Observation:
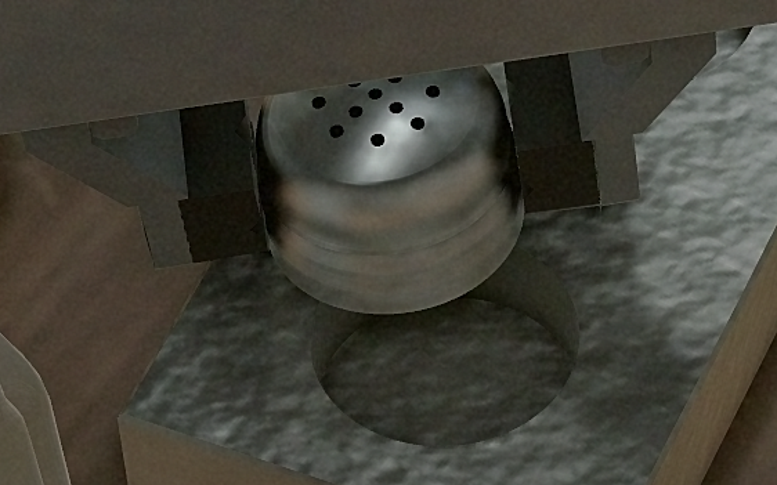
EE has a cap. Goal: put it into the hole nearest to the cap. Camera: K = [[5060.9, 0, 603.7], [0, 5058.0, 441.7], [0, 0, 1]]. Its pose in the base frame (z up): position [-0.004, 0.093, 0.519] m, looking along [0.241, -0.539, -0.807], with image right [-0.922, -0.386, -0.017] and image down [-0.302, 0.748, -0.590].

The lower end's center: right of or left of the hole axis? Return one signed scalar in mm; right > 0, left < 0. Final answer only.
-5

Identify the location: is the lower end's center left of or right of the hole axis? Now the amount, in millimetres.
Left, 5 mm

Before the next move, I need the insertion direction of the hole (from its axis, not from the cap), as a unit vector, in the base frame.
[0.00, 0.00, -1.00]

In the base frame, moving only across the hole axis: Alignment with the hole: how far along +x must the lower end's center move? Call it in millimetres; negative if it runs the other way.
-13

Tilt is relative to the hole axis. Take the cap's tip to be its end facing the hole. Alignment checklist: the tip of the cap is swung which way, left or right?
right

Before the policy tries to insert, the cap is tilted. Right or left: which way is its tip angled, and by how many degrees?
Right, 3 degrees

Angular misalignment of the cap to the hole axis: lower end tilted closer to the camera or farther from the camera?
Closer

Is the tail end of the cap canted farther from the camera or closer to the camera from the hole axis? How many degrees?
Farther, 2°

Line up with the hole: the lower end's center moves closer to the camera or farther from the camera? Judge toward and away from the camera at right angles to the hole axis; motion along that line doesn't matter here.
Closer

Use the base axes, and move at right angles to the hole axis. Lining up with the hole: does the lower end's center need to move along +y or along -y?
+y
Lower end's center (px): (395, 214)
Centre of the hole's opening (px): (444, 337)
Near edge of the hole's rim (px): (453, 446)
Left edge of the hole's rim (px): (309, 347)
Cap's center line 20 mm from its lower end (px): (377, 107)
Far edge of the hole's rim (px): (436, 232)
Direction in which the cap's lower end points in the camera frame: [0.08, 0.62, 0.78]
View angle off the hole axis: 37°
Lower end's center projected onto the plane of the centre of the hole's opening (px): (395, 225)
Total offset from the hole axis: 19 mm
